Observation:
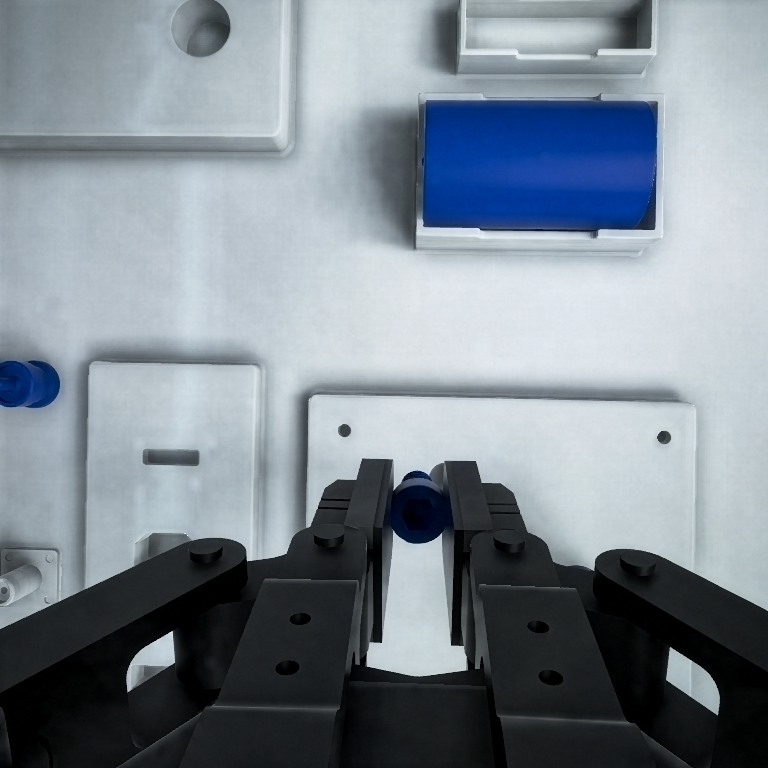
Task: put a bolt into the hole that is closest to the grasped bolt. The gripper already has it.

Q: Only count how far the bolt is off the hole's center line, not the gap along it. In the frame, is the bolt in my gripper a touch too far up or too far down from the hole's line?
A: up
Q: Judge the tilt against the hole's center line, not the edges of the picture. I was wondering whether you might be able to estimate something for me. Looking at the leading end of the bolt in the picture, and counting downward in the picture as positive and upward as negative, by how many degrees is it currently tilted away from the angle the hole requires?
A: -4°
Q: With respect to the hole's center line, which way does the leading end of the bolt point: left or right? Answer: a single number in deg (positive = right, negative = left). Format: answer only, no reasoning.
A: -1
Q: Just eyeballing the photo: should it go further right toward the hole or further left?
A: It should go further right.
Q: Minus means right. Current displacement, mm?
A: 7.9 mm
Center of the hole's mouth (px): (444, 478)
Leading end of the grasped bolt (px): (416, 486)
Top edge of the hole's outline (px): (444, 463)
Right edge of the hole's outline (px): (460, 478)
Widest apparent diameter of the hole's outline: 31 px
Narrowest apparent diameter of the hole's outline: 30 px
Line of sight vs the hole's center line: 8°
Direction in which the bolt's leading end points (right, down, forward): [0.04, -0.07, 1.00]
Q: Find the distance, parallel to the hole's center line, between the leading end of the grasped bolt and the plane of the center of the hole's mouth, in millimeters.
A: Unclear when looking along the axis: roughly 8 to 29 mm. A look from the side would settle it.
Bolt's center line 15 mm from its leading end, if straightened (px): (417, 495)
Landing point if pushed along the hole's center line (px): (416, 473)
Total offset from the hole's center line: 8.0 mm
